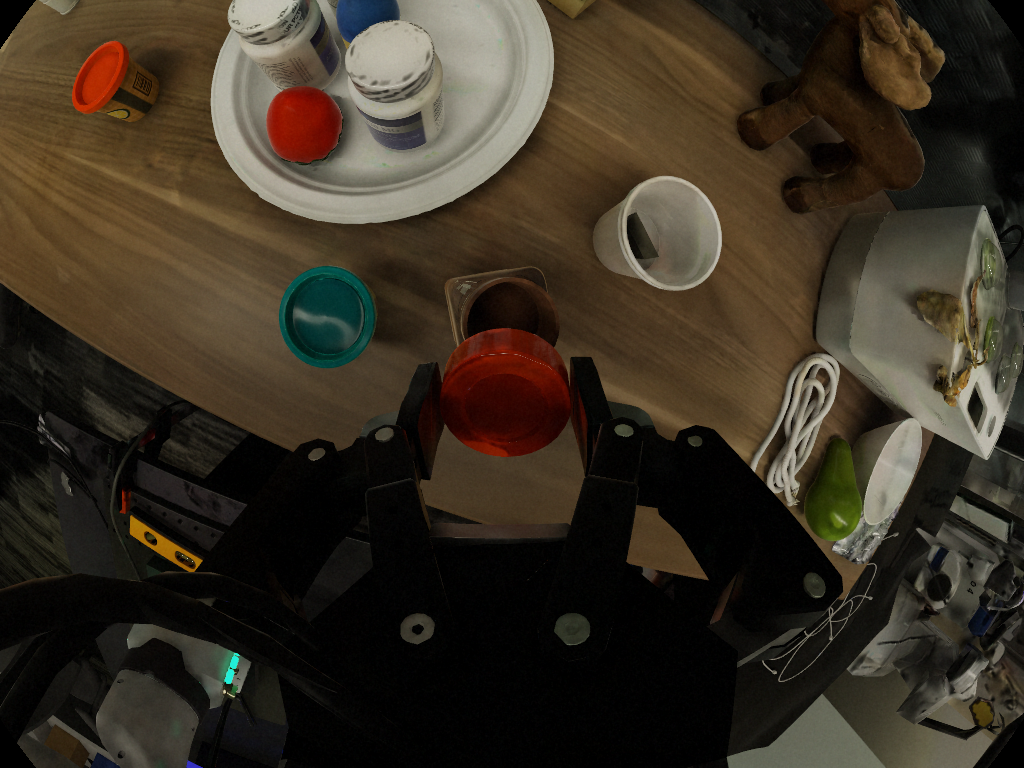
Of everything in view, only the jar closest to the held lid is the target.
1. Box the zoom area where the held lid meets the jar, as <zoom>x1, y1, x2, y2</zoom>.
<zoom>360, 180, 680, 500</zoom>
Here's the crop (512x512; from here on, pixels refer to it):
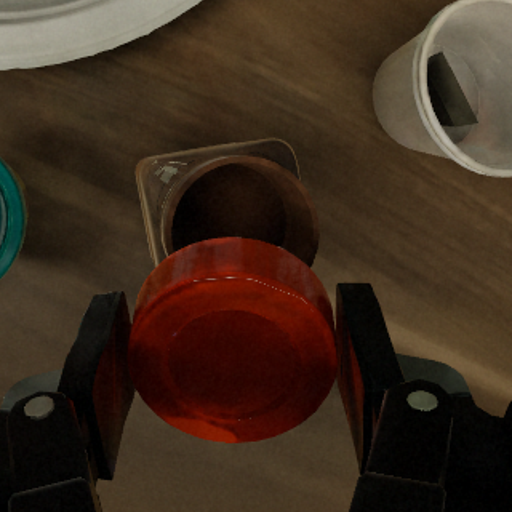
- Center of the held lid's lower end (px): (233, 326)
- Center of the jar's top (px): (244, 233)
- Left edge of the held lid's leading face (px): (134, 321)
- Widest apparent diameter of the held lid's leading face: 199 px
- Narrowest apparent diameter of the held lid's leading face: 166 px
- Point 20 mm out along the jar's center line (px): (260, 245)
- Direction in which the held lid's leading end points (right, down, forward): [0.01, -0.54, 0.84]
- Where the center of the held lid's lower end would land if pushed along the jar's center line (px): (225, 312)
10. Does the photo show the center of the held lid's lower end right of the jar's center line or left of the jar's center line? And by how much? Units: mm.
Left, 4.6 mm
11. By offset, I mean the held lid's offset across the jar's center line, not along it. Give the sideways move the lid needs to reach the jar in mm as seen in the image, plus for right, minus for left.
+4.6 mm
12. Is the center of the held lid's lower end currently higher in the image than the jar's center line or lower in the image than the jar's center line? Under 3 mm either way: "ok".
Lower
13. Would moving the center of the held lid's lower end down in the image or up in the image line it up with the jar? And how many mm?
Up, 18.9 mm
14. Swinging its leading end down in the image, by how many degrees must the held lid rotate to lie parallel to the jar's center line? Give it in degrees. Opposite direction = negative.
18
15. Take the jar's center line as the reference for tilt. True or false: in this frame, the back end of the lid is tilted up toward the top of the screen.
False
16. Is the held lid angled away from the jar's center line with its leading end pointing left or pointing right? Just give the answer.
Right
